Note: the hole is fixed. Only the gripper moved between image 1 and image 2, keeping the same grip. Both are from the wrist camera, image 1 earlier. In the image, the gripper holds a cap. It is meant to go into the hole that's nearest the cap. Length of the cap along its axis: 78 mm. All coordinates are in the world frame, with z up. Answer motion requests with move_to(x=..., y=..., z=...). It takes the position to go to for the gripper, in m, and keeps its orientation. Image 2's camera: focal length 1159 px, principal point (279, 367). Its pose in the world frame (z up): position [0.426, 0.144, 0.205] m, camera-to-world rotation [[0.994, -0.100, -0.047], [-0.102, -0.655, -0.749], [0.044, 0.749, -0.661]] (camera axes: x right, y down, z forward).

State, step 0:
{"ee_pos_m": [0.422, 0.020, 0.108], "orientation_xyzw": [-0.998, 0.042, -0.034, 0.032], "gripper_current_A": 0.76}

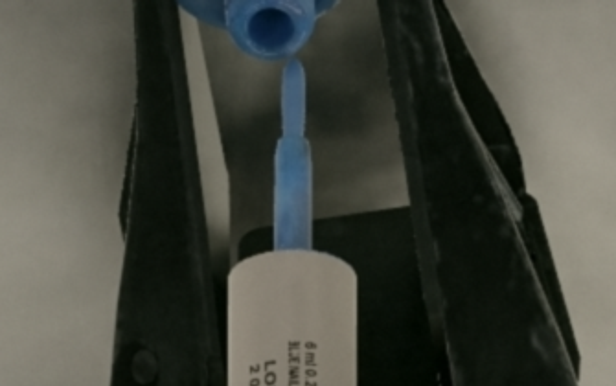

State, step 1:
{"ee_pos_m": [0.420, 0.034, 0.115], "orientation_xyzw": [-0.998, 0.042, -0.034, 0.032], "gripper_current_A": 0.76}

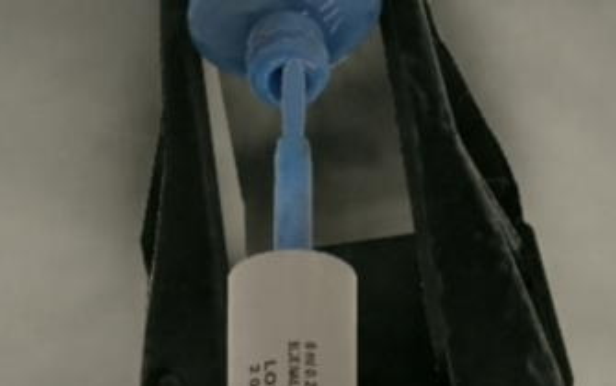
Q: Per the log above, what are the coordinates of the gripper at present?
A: [0.420, 0.034, 0.115]

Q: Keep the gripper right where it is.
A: move_to(x=0.420, y=0.034, z=0.115)

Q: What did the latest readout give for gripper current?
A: 0.76 A
